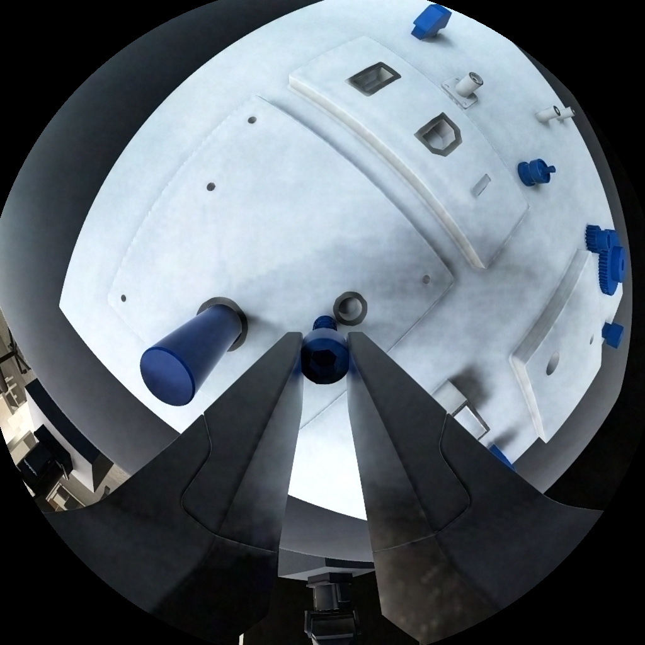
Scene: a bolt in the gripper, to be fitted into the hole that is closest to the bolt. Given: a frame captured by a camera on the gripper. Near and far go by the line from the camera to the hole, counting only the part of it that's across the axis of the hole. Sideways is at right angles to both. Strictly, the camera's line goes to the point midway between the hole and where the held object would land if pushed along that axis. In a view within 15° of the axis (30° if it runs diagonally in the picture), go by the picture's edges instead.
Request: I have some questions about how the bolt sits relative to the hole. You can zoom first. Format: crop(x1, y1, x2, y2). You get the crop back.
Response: crop(260, 270, 390, 400)
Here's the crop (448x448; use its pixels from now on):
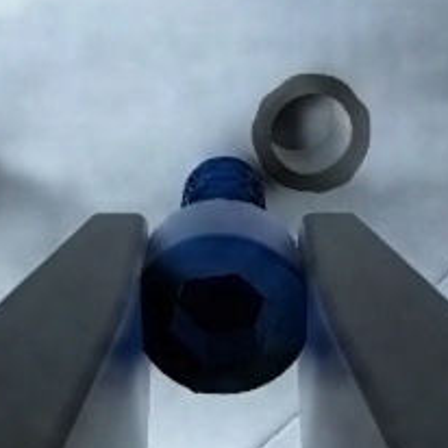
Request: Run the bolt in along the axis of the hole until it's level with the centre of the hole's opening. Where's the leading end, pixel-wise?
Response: (222, 186)
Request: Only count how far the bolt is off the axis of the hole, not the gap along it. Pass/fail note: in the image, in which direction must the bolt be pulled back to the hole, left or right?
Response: Right
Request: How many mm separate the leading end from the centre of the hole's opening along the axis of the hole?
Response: 2.2 mm
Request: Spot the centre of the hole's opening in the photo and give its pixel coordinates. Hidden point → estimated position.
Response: (312, 134)
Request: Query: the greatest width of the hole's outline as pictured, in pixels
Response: 84 px
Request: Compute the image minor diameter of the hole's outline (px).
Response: 80 px
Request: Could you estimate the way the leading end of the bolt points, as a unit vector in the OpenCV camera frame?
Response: [0.01, -0.30, 0.95]
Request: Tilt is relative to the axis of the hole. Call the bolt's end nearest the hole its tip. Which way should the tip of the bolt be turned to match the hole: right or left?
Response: Left
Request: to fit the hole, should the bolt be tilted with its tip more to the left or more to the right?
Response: left
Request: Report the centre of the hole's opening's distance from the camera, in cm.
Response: 8.5 cm
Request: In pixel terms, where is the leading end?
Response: (224, 193)
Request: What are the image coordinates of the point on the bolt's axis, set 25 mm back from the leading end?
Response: (222, 298)
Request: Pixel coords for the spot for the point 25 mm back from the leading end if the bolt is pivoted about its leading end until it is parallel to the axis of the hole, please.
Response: (248, 298)
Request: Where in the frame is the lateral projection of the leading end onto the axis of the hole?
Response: (316, 139)
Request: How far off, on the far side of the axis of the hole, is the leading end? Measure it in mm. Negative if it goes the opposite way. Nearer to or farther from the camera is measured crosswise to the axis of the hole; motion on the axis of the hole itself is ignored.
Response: 1.2
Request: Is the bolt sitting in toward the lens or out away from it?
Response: out
